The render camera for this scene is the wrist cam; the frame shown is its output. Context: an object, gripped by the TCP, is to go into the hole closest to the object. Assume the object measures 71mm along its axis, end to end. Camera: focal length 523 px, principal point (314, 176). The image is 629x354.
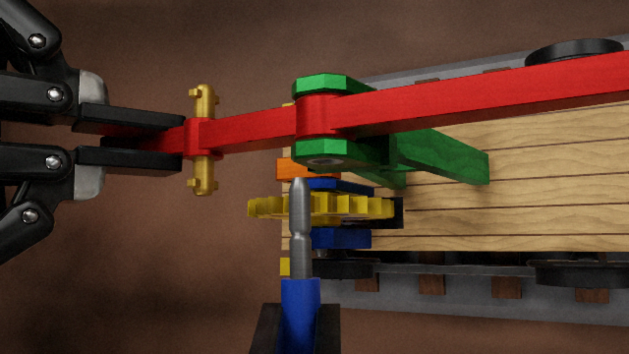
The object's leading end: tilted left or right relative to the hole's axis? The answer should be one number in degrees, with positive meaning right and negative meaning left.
-1

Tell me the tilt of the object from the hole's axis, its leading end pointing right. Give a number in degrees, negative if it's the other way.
-1

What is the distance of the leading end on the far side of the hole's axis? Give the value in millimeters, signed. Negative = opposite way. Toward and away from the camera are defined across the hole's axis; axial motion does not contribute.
-2.0

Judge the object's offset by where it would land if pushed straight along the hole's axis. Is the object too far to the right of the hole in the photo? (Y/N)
N
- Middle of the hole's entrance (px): (325, 161)
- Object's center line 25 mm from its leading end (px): (300, 257)
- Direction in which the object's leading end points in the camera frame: [-0.02, -0.99, 0.12]
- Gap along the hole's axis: 5.7 mm
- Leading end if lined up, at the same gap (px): (325, 178)
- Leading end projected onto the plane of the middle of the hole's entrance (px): (299, 160)
